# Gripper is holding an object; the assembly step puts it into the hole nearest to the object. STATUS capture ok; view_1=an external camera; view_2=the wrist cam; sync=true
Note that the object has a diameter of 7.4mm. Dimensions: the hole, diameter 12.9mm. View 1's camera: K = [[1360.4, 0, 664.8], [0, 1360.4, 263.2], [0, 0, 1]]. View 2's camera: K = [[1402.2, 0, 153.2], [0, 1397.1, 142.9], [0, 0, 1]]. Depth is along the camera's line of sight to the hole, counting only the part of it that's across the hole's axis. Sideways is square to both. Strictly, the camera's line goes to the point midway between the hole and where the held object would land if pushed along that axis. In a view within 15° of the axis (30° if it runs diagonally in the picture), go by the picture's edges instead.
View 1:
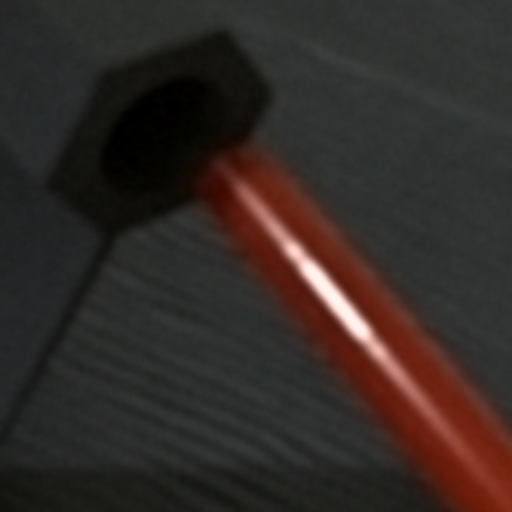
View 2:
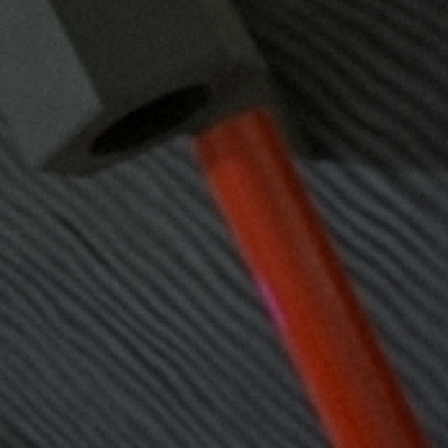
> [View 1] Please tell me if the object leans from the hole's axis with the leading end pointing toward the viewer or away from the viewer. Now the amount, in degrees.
away, 1°
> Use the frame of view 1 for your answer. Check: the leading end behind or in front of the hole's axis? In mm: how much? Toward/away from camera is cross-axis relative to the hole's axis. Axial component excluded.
behind, 5.5 mm
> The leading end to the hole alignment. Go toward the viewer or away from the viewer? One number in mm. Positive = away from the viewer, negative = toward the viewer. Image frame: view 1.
-5.5
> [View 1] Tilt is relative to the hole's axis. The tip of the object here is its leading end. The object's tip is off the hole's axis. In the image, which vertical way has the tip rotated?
Up
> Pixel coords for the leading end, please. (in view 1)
[232, 176]
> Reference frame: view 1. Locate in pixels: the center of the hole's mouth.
[166, 137]
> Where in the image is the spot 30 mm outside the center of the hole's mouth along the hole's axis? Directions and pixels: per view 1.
[388, 355]
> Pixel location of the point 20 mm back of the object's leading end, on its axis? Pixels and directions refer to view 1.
[358, 326]
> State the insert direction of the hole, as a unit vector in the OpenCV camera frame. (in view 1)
[-0.72, -0.61, 0.33]
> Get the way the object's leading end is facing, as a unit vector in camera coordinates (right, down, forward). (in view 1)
[-0.65, -0.66, 0.37]
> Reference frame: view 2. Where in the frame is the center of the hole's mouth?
[152, 120]
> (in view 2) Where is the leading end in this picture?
[229, 126]
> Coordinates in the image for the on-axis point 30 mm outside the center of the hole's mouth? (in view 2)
[311, 425]
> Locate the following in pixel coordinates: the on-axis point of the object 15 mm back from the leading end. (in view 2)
[303, 280]
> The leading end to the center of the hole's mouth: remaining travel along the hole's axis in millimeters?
3.8 mm
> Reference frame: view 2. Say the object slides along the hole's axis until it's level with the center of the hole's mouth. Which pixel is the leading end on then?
[209, 90]
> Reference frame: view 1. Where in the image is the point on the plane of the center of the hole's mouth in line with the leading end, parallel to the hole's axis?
[207, 152]
